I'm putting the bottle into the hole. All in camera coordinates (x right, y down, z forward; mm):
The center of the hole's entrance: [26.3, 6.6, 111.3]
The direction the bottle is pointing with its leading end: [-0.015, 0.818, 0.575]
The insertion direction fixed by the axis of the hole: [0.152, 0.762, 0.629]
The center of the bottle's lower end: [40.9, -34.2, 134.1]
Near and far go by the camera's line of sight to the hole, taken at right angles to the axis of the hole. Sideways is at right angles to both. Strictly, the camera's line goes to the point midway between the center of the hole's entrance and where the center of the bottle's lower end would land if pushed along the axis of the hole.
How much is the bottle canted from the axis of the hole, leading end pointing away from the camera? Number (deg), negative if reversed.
-7

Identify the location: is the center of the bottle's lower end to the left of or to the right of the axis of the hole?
right

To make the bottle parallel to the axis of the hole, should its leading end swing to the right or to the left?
right

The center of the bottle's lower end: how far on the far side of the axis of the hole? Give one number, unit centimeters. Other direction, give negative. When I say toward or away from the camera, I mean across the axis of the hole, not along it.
4.62
